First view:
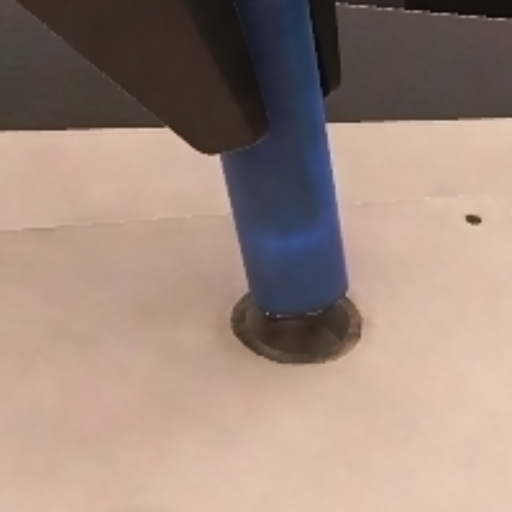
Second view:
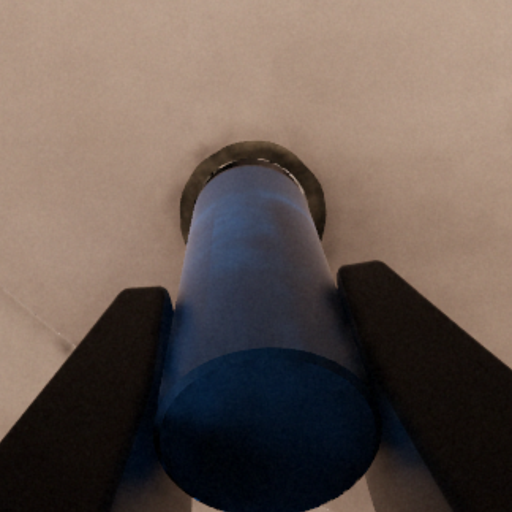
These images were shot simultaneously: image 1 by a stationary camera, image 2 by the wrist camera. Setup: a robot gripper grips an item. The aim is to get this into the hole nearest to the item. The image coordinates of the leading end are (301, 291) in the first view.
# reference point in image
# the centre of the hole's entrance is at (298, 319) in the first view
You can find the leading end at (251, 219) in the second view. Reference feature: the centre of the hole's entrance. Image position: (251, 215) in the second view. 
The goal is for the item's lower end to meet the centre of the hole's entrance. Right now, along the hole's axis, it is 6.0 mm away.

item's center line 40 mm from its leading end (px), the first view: (256, 51)
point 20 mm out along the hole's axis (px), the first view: (309, 222)
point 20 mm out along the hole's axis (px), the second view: (249, 226)
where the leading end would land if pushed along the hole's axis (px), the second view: (251, 216)
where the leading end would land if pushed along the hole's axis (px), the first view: (298, 319)
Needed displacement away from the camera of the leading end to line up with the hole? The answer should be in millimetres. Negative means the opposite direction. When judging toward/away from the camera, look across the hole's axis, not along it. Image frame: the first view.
0
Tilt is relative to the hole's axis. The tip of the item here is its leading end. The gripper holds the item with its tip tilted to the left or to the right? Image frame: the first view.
The tip is tilted to the right.
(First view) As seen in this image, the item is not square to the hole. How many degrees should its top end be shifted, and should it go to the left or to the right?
14 degrees, to the right
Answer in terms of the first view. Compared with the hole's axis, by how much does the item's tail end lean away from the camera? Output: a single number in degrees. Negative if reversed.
7
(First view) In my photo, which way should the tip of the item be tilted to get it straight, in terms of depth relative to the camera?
Away from the camera
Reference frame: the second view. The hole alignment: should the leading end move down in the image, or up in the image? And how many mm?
0 mm
